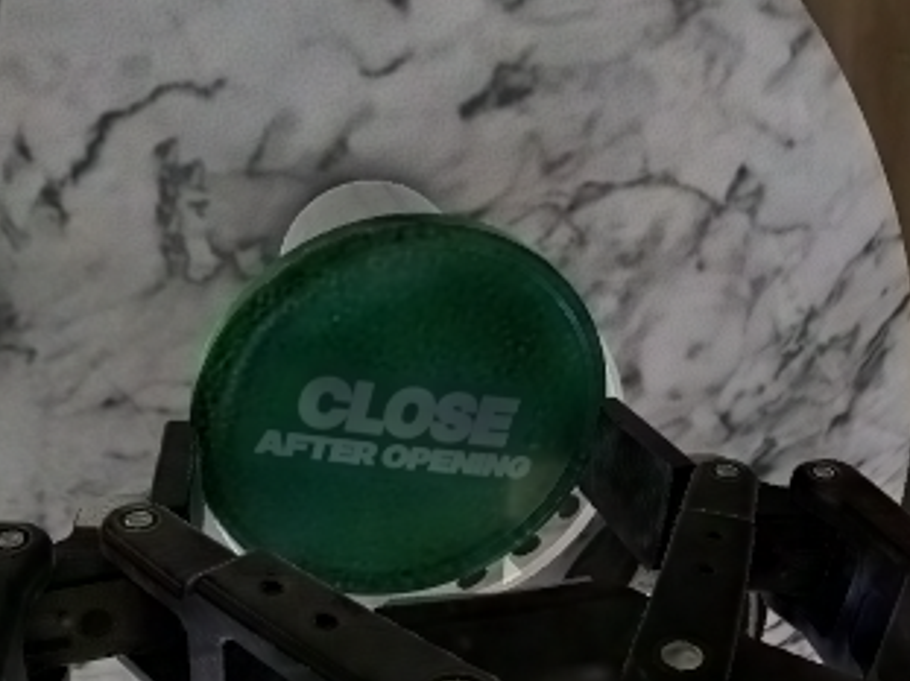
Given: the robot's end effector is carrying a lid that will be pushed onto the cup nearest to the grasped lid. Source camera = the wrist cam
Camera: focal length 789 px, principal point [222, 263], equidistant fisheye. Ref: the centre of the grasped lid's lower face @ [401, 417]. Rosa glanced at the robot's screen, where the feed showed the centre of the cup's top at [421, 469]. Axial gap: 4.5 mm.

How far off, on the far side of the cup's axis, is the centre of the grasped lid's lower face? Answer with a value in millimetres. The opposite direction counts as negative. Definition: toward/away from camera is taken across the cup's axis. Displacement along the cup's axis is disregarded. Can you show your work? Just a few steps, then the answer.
Leading end at [401, 417], cup at [421, 469]
Gap along the axis ≈ 4.5 mm
Pushed straight on, it lands at [398, 406]
Its miss has a component of 67.0 px towards the camera
Scale that way ≈ 3.78 px/mm
Offset = 67.0 / 3.78 = 17.7 mm
Answer: -17.7

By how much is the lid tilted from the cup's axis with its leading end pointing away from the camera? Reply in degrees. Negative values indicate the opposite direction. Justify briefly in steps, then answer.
If it were straight, the lid would be seen about 33° from end-on
It's seen about 32° from end-on
Its tail end leans 33 - 32 = 1° towards the camera, so its leading end points away from the camera
Answer: 1

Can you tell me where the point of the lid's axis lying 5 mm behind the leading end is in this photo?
[406, 430]

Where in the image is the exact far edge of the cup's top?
[455, 612]

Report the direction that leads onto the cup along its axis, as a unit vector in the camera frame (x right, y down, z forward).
[0.06, -0.36, 0.93]

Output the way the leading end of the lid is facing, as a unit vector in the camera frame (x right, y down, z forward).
[0.01, -0.32, 0.95]

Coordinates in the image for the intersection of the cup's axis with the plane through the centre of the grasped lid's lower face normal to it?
[424, 481]
